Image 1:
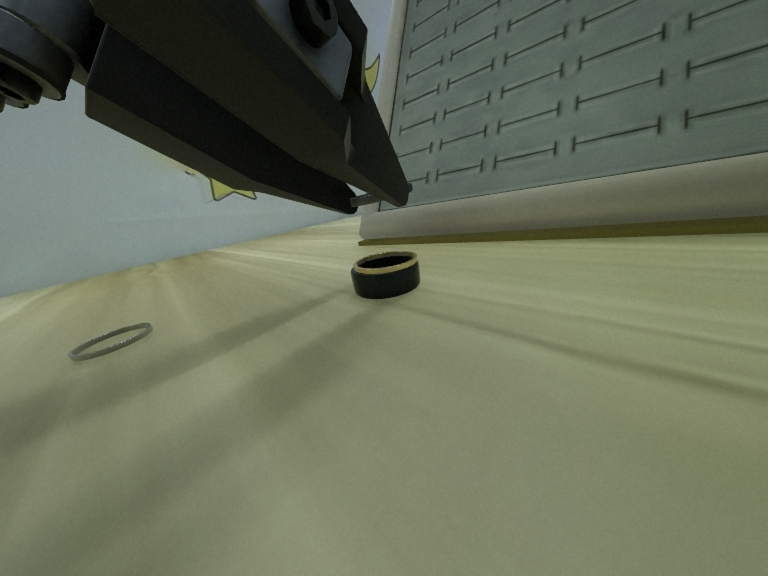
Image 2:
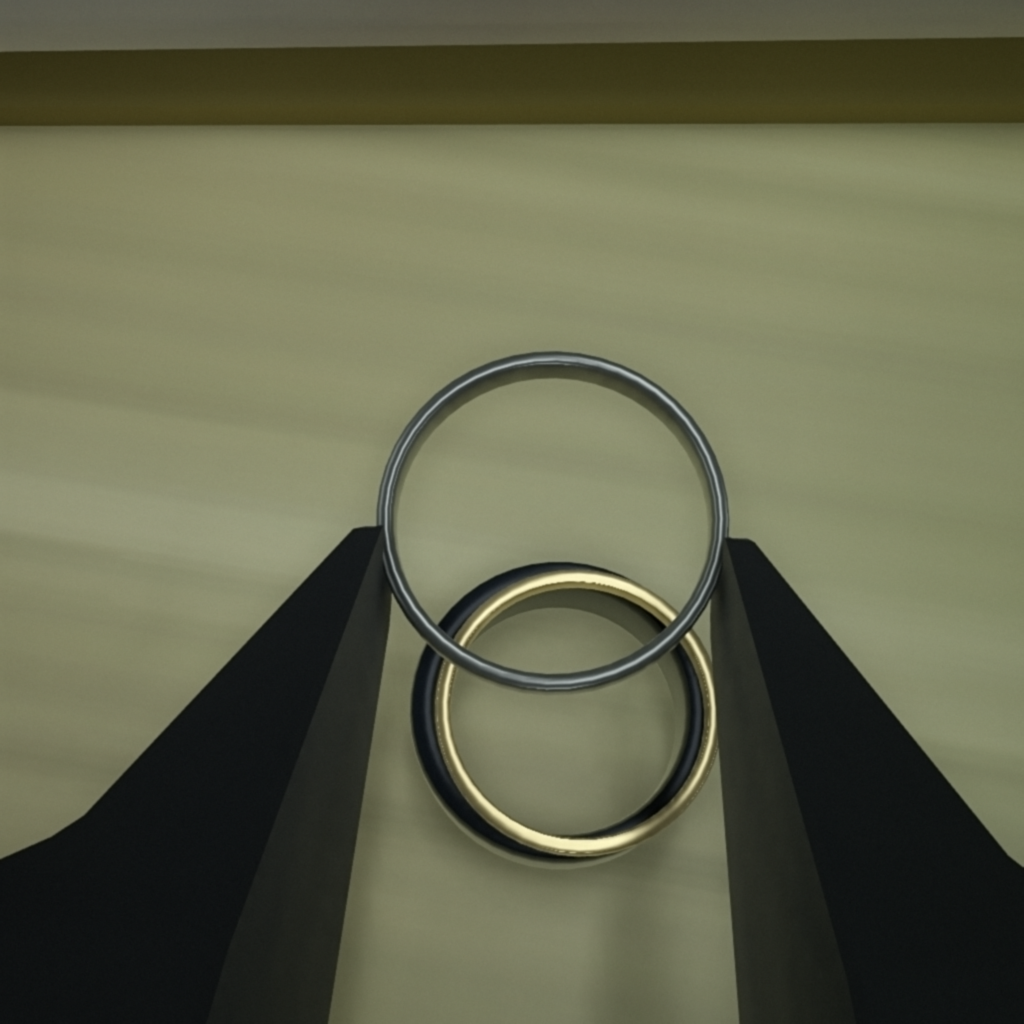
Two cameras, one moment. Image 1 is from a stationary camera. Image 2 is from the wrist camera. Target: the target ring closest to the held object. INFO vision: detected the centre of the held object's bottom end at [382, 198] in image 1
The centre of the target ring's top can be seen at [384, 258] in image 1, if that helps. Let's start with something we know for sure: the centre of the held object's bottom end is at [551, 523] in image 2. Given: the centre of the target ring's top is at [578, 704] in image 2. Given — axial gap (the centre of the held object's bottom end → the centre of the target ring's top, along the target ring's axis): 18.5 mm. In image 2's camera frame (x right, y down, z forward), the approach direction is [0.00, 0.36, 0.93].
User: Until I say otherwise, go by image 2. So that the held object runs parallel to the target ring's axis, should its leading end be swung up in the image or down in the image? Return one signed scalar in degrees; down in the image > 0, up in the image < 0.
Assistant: 6

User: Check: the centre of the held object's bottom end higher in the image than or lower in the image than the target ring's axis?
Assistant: higher

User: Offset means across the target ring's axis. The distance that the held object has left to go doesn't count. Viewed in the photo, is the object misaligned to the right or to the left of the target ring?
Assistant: Left

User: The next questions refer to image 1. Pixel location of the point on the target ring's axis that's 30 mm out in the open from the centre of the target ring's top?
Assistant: [367, 157]

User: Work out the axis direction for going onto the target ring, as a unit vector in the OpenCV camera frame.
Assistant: [0.16, 0.92, 0.35]

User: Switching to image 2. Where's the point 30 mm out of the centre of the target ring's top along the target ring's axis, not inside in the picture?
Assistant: [610, 580]

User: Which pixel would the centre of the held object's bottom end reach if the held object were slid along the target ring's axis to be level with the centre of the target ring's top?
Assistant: [544, 609]

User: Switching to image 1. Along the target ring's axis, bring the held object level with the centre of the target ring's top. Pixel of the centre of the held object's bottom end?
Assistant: [390, 252]

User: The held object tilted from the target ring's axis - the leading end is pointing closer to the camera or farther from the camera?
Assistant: farther

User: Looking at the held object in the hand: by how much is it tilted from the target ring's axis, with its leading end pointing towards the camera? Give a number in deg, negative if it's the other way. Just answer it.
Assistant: -4
